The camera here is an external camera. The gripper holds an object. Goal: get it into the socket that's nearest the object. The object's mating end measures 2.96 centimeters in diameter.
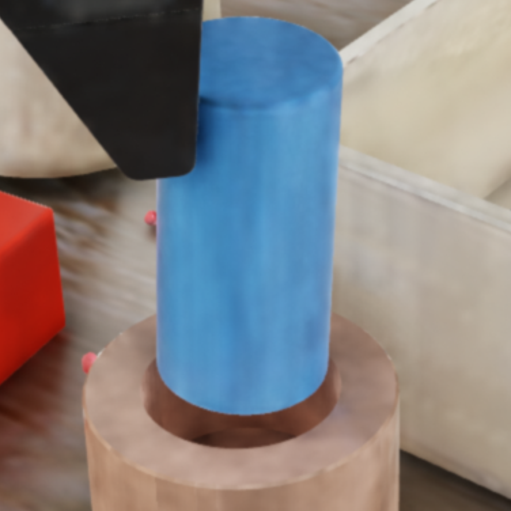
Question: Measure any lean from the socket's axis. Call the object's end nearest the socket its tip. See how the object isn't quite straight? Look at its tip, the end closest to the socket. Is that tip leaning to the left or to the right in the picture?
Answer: Left
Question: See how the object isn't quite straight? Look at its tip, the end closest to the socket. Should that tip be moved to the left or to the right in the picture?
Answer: Right
